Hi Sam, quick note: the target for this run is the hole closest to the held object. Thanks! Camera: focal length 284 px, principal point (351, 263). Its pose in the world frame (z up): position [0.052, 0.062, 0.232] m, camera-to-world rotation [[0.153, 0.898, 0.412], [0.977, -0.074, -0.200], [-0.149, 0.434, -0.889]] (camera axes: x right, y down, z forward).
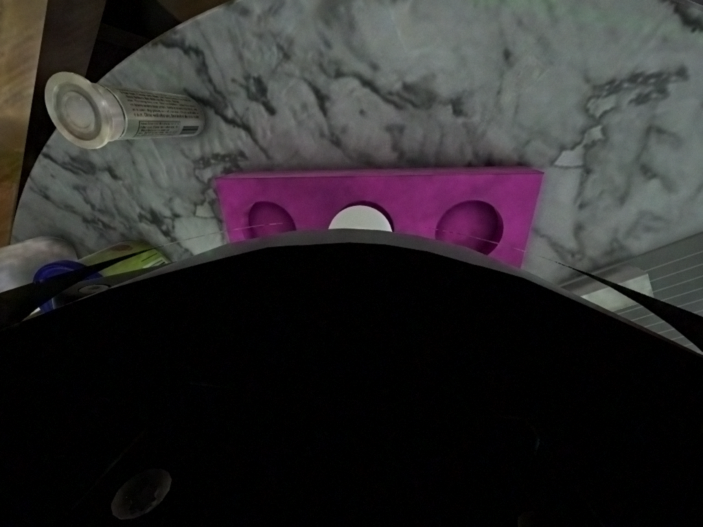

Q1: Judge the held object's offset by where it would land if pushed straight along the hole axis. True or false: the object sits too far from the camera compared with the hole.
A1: False

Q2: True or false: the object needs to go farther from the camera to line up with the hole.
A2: True

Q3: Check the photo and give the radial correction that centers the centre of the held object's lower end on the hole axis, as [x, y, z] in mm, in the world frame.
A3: [1.9, 0.1, 0.0]

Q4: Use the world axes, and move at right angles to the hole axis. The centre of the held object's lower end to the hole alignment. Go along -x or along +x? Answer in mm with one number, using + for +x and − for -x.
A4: 1.9

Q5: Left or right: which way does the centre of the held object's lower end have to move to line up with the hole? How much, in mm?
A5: 0.9 mm right

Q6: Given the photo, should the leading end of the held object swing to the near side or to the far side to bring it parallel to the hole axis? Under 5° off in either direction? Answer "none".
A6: none

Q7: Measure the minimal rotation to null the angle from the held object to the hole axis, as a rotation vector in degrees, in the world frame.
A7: [6, -1, 0]

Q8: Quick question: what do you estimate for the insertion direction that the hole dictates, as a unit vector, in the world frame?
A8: [0.00, 0.00, -1.00]

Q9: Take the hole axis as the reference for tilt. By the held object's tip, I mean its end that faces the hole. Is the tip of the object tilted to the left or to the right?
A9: The tip is tilted to the left.

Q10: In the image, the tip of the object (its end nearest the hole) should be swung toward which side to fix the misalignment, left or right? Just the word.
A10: right
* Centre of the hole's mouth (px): (363, 231)
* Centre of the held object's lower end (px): (359, 237)
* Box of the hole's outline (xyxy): [333, 200, 394, 259]
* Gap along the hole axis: 17.2 mm
